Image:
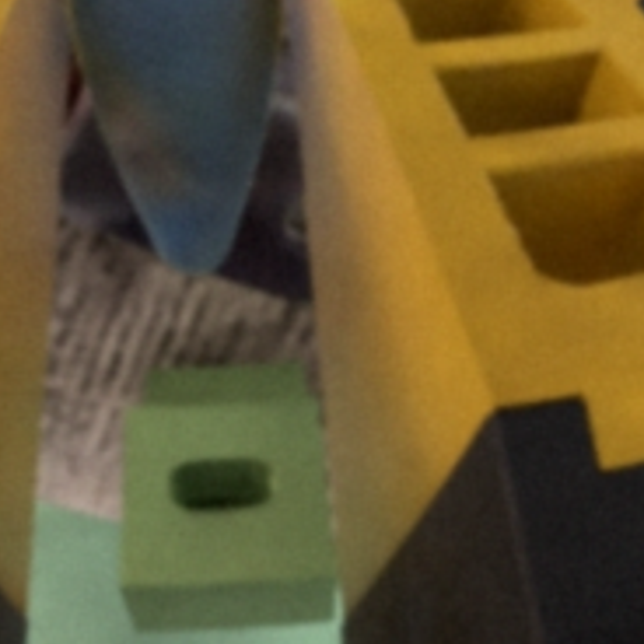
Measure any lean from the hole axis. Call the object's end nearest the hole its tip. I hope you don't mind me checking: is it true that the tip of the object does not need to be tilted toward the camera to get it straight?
Yes
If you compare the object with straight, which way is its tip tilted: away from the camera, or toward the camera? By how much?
Toward the camera, 3 degrees
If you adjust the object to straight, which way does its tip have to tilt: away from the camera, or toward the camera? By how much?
Away from the camera, 3 degrees
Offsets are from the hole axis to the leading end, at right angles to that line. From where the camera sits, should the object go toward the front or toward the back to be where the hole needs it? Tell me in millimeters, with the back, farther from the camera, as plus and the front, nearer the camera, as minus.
-8.0 mm
